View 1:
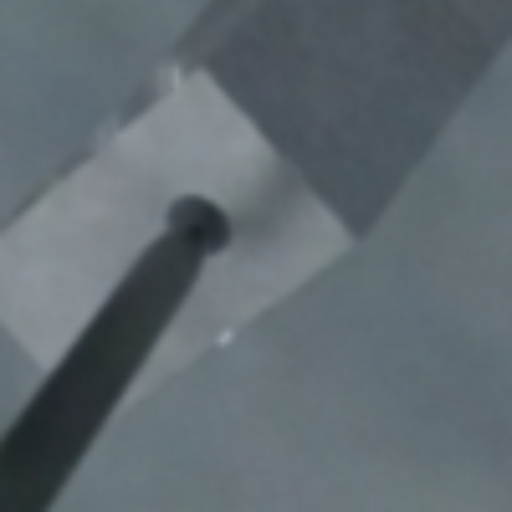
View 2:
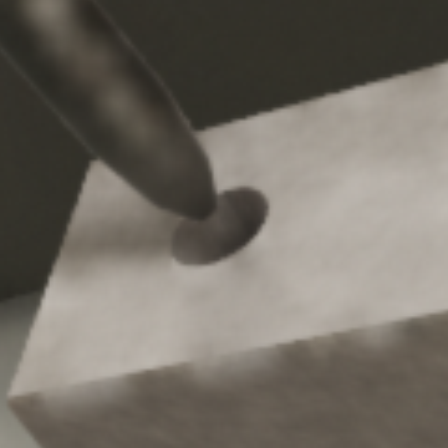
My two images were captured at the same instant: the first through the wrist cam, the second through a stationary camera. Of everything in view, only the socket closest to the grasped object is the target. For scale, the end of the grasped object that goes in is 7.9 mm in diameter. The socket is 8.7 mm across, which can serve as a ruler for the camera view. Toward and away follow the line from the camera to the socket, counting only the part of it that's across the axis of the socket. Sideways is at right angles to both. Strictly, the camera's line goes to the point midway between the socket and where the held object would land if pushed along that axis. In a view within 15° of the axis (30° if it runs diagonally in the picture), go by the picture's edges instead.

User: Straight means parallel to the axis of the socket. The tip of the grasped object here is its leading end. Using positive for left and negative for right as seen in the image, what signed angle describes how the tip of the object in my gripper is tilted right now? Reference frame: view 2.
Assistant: -6.8°
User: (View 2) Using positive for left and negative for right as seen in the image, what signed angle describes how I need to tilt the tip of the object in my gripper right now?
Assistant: 6.8°
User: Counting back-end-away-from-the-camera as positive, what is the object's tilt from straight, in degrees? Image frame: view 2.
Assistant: 6.1 degrees
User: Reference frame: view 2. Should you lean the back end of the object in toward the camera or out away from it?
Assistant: toward
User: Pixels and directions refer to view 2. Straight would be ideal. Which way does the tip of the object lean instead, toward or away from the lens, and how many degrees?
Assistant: Toward the lens, 6.1°
